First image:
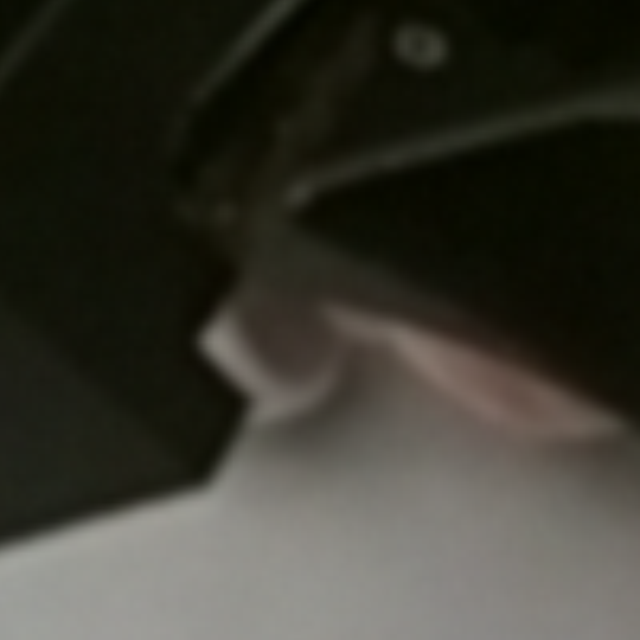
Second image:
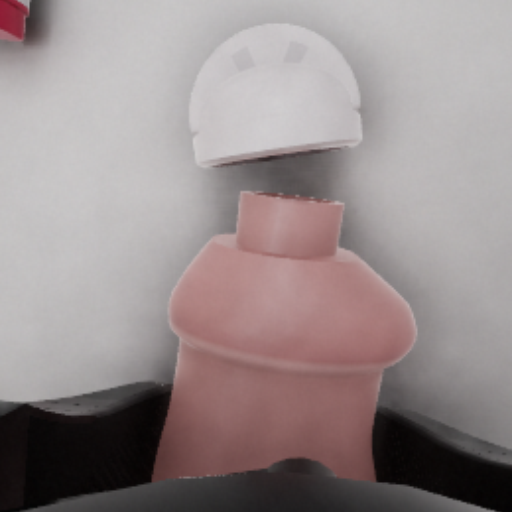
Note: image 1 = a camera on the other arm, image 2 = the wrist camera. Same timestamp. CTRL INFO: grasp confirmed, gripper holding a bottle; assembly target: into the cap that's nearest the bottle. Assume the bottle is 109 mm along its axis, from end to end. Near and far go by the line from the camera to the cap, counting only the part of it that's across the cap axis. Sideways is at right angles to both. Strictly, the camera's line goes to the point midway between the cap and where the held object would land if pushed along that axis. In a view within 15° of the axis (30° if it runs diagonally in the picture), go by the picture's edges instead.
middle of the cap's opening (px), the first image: (282, 255)
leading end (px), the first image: (370, 232)
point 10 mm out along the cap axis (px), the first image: (391, 225)
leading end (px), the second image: (292, 197)
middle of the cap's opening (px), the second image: (278, 157)
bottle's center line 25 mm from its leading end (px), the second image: (275, 326)
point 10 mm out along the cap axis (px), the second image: (285, 214)
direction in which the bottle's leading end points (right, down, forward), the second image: [0.11, -0.96, -0.27]
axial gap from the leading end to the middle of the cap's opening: 7.2 mm
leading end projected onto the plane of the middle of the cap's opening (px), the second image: (287, 156)
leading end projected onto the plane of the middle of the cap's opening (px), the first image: (293, 254)
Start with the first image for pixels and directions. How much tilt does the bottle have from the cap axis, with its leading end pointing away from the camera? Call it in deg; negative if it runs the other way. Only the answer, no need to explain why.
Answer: 12
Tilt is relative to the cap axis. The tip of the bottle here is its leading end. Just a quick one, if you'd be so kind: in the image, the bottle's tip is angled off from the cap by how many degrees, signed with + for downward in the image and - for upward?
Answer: -8°
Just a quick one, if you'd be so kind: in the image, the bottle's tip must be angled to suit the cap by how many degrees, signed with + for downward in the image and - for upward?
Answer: +8°
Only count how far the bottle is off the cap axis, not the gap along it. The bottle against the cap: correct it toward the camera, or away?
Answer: toward the camera
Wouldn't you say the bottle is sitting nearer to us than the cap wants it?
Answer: No
